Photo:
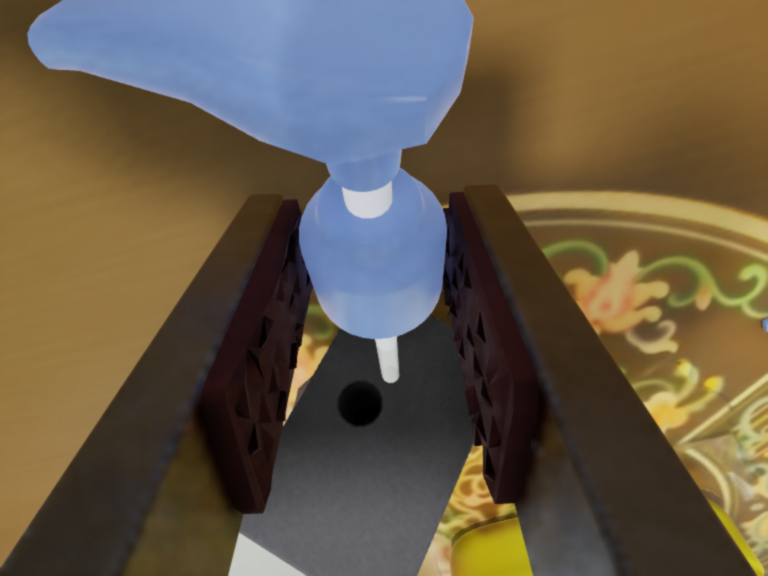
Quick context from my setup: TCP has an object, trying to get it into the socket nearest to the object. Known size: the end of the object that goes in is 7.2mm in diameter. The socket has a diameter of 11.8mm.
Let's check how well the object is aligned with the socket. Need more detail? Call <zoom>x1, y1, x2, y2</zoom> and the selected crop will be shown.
<zoom>320, 320, 470, 470</zoom>
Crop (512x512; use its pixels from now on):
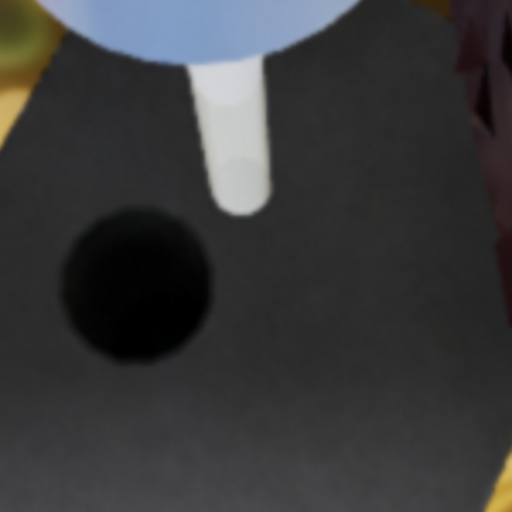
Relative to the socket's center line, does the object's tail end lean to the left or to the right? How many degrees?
0 deg
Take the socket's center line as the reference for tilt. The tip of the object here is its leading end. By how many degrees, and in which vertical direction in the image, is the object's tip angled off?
2° down
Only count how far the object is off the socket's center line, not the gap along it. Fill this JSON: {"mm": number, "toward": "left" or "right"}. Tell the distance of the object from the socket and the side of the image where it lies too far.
{"mm": 8.5, "toward": "right"}
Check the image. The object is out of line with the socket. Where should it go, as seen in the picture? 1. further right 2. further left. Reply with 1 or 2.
2
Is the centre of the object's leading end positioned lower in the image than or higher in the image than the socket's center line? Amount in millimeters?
Higher, 7.0 mm
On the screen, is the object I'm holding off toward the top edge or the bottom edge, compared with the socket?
top
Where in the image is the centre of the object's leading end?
x=241, y=185
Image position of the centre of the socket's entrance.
x=136, y=284
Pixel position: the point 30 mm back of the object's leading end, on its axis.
x=225, y=57
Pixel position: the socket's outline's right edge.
x=210, y=283
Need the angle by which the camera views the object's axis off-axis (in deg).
15 deg
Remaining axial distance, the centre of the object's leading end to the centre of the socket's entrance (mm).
Hard to tell from nearly end-on: roughly 0 to 10 mm. A side view would help.
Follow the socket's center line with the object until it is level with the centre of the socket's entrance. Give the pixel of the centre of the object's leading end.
x=242, y=196
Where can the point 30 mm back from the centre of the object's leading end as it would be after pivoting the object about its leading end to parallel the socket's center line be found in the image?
x=226, y=72
